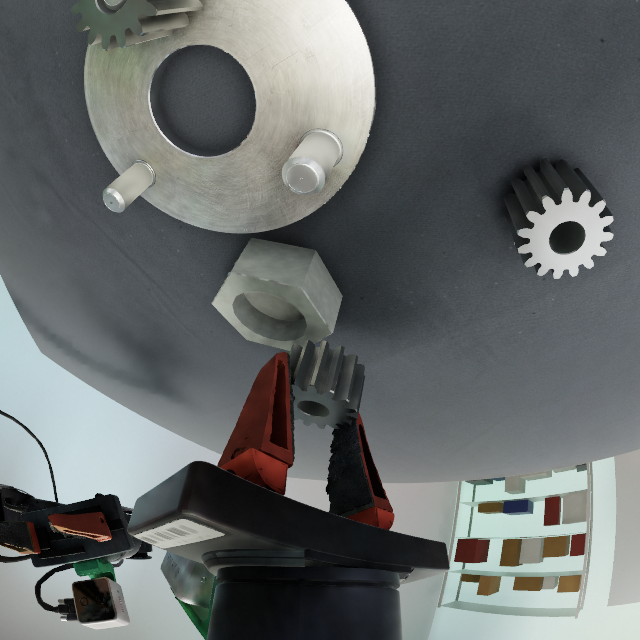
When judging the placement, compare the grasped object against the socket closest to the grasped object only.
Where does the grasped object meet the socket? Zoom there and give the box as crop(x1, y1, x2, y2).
crop(210, 200, 550, 540)
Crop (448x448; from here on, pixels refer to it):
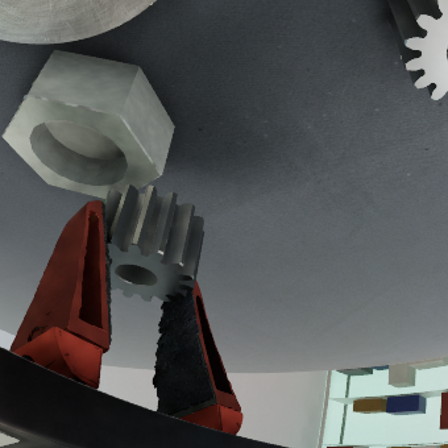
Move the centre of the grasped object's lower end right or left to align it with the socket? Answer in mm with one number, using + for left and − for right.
36
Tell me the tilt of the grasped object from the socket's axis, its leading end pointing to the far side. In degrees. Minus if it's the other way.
7
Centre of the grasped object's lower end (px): (151, 219)
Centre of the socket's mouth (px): (77, 155)
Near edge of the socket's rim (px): (83, 124)
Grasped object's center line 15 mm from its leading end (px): (142, 251)
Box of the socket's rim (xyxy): [30, 120, 127, 185]
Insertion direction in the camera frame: [0.24, -0.78, 0.58]
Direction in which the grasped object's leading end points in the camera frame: [0.23, -0.70, 0.67]
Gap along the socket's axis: 18 mm
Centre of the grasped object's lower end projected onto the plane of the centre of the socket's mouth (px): (161, 181)
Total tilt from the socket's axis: 7 degrees
